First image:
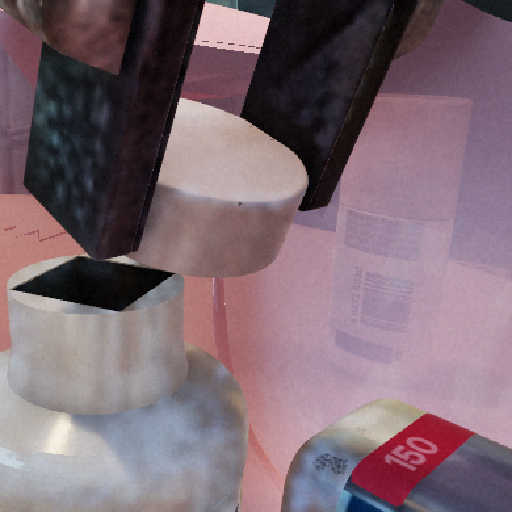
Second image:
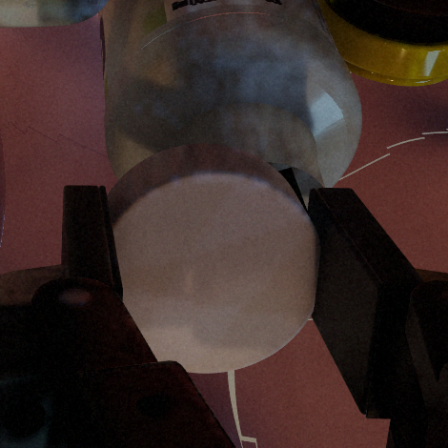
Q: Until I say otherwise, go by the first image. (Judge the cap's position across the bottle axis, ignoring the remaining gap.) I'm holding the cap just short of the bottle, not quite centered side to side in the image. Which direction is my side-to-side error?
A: Rightward.
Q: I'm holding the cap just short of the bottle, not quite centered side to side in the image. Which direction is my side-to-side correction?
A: Leftward.
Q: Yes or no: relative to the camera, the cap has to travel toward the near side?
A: Yes
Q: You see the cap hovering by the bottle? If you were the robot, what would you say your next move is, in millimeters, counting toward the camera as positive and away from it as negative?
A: +2.9 mm
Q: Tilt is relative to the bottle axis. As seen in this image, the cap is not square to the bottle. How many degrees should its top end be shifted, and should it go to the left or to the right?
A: 13 degrees, to the left
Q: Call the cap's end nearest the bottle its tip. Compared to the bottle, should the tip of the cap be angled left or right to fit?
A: Right.
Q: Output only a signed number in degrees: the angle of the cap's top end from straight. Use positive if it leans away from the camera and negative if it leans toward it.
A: -16
